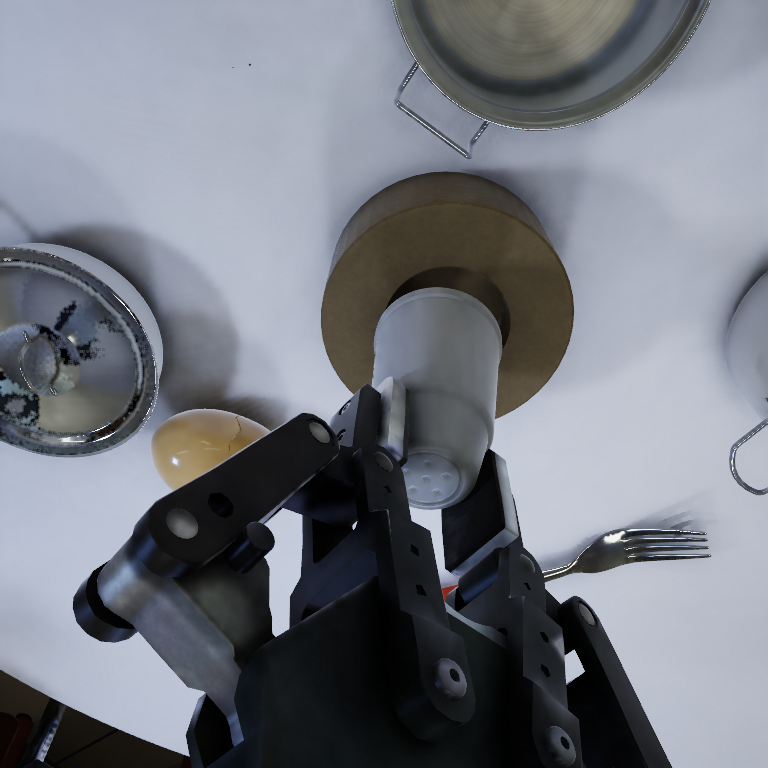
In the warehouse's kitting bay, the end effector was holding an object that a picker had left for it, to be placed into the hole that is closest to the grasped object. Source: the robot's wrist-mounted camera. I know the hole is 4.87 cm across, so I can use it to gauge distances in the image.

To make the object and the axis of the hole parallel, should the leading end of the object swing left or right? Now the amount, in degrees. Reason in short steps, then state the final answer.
Leading end at (437, 341)
50 mm back along its center line: (429, 431)
If it were straight, that would be at (445, 419)
The difference has a component of 17.0 px left
At about 3.37 px/mm, that's 17.0 / 3.37 = 5.0 mm
Its tail end leans asin(5.0 / 50) = 6° that way, so its leading end points right
Answer: Left, 6°
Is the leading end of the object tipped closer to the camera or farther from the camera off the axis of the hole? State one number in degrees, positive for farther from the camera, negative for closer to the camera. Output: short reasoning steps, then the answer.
If it were straight, the object would be seen about 28° from end-on
It's seen about 33° from end-on
Its tail end leans 33 - 28 = 5° farther from the camera, so its leading end points closer to the camera
Answer: -5
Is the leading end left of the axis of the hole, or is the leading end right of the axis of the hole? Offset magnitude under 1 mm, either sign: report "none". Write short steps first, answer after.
Leading end at (437, 341), hole at (446, 326)
Gap along the axis ≈ 19.8 mm
Pushed straight in, it lands at (435, 317)
Its miss has a component of 9.9 px left
Scale that way ≈ 2.63 px/mm
Offset = 9.9 / 2.63 = 3.8 mm
Answer: Left
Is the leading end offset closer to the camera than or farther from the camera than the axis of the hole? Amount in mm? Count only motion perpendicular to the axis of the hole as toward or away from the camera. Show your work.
Leading end at (437, 341), hole at (446, 326)
Gap along the axis ≈ 19.8 mm
Pushed straight in, it lands at (435, 317)
Its miss has a component of 10.0 px closer to the camera
Scale that way ≈ 2.36 px/mm
Offset = 10.0 / 2.36 = 4.2 mm
Answer: Closer, 4.2 mm
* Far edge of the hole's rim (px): (452, 380)
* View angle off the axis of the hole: 26°
